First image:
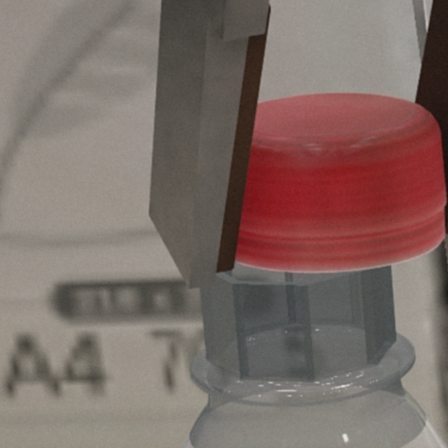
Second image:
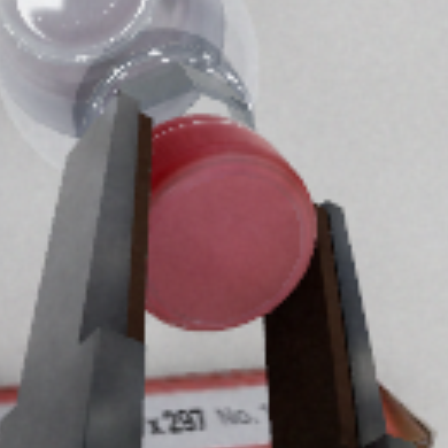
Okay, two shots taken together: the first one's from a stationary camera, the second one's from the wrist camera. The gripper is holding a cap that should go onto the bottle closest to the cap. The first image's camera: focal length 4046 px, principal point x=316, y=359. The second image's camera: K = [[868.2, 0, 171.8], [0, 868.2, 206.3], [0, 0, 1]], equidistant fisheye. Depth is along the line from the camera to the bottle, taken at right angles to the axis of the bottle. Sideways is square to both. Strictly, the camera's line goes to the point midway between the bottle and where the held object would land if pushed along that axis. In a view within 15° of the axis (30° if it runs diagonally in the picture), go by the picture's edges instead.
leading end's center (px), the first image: x=331, y=241
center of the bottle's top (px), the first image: x=293, y=255
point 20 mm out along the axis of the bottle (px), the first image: x=282, y=119
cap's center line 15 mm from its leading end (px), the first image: x=326, y=137
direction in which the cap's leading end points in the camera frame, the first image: [0.05, 0.95, 0.30]
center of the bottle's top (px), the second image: x=188, y=160
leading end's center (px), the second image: x=193, y=203
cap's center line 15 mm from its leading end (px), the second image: x=219, y=241
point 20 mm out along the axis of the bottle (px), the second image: x=217, y=208
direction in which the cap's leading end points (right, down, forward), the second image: [-0.24, -0.40, 0.89]
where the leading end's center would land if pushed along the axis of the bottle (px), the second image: x=189, y=196
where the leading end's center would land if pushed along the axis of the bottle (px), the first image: x=333, y=261

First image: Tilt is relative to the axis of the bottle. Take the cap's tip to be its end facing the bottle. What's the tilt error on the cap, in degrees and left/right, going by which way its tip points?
2° left

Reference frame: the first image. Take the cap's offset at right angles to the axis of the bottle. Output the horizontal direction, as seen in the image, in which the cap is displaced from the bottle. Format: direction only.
right

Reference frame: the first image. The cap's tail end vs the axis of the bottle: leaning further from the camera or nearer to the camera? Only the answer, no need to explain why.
further

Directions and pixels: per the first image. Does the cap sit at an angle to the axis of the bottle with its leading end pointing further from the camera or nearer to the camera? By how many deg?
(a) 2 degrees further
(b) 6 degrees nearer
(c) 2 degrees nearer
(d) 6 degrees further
c

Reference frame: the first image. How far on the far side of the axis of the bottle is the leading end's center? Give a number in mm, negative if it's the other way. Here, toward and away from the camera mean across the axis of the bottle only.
-4

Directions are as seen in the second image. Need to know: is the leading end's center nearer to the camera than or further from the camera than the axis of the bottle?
further

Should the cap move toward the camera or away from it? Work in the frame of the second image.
toward
